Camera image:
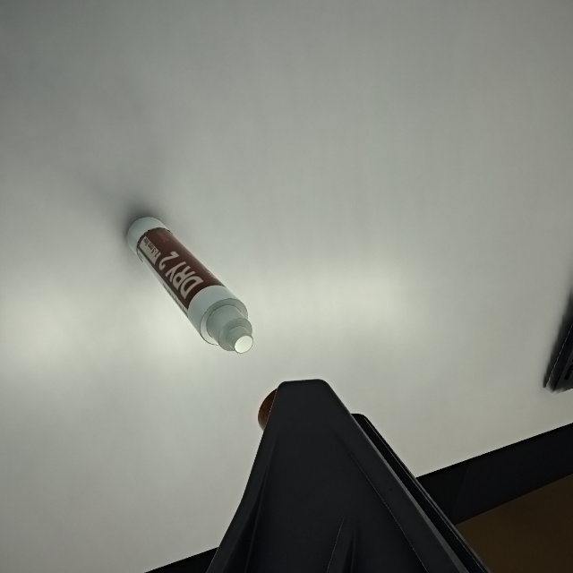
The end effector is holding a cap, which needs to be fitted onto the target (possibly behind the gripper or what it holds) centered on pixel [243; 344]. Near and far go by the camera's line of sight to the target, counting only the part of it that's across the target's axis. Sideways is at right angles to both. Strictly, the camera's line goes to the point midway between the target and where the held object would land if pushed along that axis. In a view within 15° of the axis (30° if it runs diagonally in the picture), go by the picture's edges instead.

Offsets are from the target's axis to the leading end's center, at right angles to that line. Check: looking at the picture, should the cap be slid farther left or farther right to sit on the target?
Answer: Farther right

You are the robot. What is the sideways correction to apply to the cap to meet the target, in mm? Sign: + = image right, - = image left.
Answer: +4 mm

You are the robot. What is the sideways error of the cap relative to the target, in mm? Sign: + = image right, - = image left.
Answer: -4 mm

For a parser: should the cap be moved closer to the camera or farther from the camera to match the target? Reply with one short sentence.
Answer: It should be moved farther from the camera.

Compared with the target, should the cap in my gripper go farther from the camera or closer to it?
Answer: It should go farther from the camera.

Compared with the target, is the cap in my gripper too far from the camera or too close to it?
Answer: It's too close to the camera.
